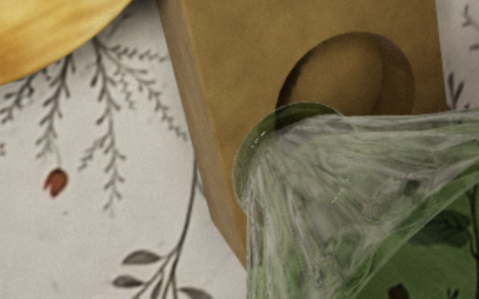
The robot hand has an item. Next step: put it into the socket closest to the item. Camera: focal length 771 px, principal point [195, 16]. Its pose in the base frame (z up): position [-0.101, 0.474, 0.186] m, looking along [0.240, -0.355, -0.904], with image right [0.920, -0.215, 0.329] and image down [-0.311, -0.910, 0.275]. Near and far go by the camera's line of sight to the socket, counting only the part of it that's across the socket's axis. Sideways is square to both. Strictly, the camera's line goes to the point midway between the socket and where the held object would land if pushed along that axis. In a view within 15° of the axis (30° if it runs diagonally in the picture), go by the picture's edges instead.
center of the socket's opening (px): [346, 107]
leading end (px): [294, 164]
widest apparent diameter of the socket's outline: 159 px
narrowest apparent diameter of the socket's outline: 127 px
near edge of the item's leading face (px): [249, 127]
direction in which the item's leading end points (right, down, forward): [-0.33, -0.27, 0.91]
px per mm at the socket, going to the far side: 3.6
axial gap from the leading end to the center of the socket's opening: 5.3 mm
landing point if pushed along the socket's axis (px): [284, 153]
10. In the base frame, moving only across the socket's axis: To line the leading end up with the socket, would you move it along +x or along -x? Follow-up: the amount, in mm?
17.0 mm +x
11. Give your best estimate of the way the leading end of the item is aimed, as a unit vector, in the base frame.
[0.00, -0.01, -1.00]
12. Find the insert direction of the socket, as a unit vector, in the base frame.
[0.00, 0.00, -1.00]
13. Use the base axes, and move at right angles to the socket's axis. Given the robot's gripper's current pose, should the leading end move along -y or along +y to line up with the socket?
+y
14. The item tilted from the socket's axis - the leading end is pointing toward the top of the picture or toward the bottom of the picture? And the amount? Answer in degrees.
0.1° down
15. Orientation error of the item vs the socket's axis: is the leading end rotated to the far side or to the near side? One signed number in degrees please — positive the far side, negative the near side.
0.4
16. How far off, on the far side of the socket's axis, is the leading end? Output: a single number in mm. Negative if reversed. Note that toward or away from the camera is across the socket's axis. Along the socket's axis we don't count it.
-4.8
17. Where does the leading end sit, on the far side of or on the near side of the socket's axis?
near side
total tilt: 0.4°
